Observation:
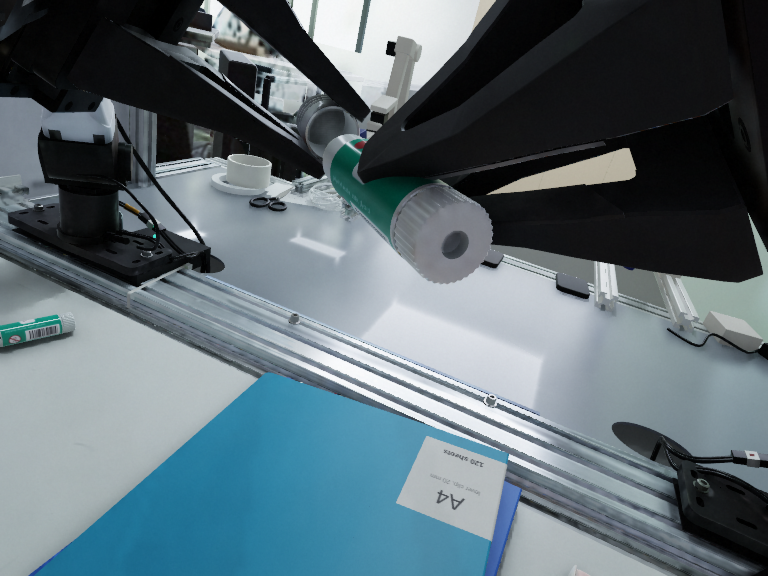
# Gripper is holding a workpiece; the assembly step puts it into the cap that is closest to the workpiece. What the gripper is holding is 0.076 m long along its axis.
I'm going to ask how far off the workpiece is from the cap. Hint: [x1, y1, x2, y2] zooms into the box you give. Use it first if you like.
[300, 80, 470, 250]
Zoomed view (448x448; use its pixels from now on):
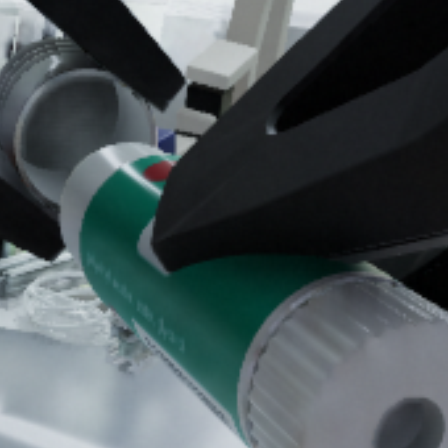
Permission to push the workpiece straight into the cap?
Not yet. Swing the workpiece's back end 4 deg left and 3 deg down in the image, pivoting on its leading end. Shift the workpiece 0.6 mm left and 4.0 mm up in the image. Then guide it straight in.
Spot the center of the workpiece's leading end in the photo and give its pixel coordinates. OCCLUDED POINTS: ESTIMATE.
(117, 207)
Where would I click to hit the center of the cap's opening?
(86, 144)
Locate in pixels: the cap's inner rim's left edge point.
(20, 149)
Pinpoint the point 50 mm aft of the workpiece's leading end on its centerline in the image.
(278, 332)
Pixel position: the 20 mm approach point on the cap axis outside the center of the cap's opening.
(121, 187)
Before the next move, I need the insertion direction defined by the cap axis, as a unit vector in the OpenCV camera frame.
[-0.30, -0.51, 0.80]
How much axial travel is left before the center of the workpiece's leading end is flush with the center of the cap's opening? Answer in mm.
14.8 mm
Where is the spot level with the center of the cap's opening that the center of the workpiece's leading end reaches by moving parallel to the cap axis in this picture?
(92, 173)
